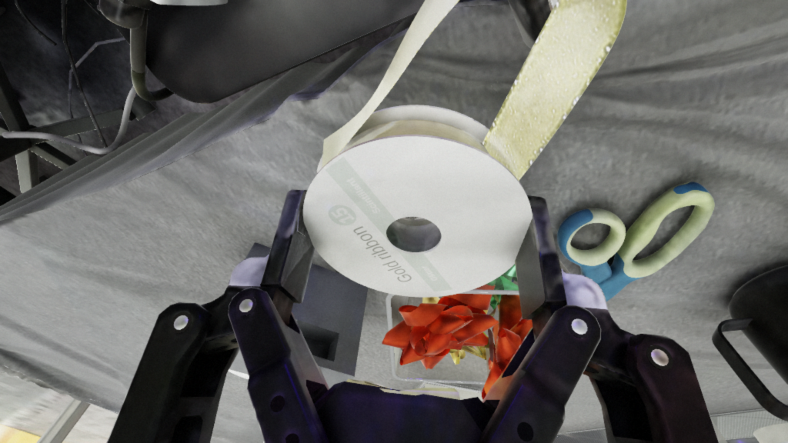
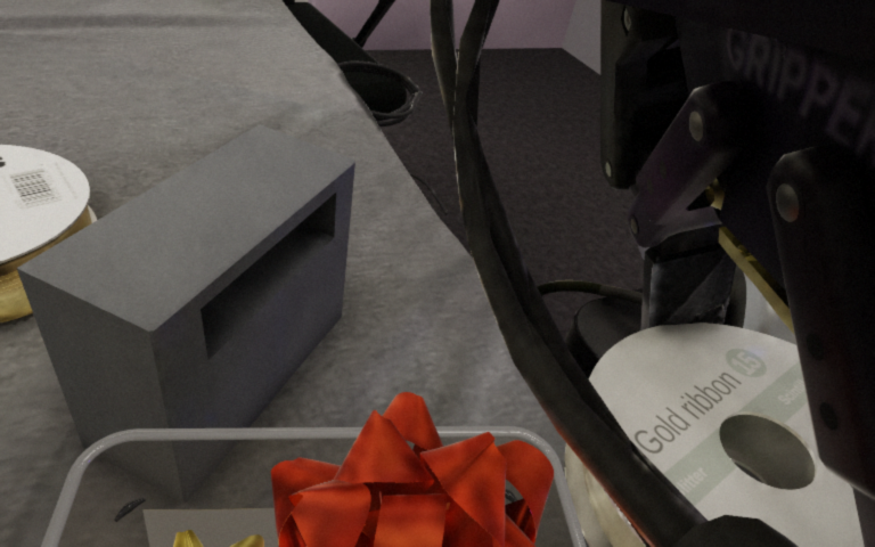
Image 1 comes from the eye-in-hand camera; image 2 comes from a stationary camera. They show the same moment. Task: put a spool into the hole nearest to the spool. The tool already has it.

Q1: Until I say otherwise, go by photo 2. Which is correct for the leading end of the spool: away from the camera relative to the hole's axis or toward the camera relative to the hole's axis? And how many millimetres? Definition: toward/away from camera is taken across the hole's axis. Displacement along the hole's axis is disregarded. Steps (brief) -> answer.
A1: Photo 2: leading end at [573, 433], hole at [278, 267]
Photo 1: leading end at [385, 274], hole at [288, 331]
Let g be the gap along the axis, d the offset away from photo 2's camera, and s the offset downward in photo 2
s ≈ 9.7 mm
In photo 2 it looks 79.5 mm out along the axis: 0.9 g + 0.43 d - 0.01 s = 79.5
In photo 1 it looks 25.9 mm across the axis (right is positive): -0.8 d + 0.6 s = 25.9
Solving: g = 100.4 mm, d = -25.1 mm
Final answer: Toward, 25.1 mm
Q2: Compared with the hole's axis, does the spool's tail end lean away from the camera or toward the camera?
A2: Away
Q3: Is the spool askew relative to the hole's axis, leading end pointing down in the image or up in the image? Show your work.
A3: Leading end at [573, 433]
50 mm back along its center line: [787, 481]
If it were straight, that would be at [783, 526]
The difference has a component of 42.9 px up in the image
At about 4.39 px/mm, that's 42.9 / 4.39 = 9.8 mm
Its tail end leans asin(9.8 / 50) = 11° that way, so its leading end points down in the image
Final answer: Down
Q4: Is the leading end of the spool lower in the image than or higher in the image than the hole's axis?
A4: Lower
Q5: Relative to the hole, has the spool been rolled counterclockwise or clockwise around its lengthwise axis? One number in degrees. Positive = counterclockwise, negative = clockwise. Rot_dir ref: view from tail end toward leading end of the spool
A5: 0
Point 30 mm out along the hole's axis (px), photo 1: [301, 309]
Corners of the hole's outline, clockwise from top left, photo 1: [242, 301], [339, 333], [334, 361], [228, 329]
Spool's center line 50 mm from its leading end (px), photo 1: [421, 201]
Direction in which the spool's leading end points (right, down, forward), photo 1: [-0.29, 0.67, 0.69]
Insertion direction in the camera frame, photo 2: [-0.91, -0.37, 0.20]
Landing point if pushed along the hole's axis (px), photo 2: [228, 281]
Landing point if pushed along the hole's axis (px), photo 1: [317, 358]
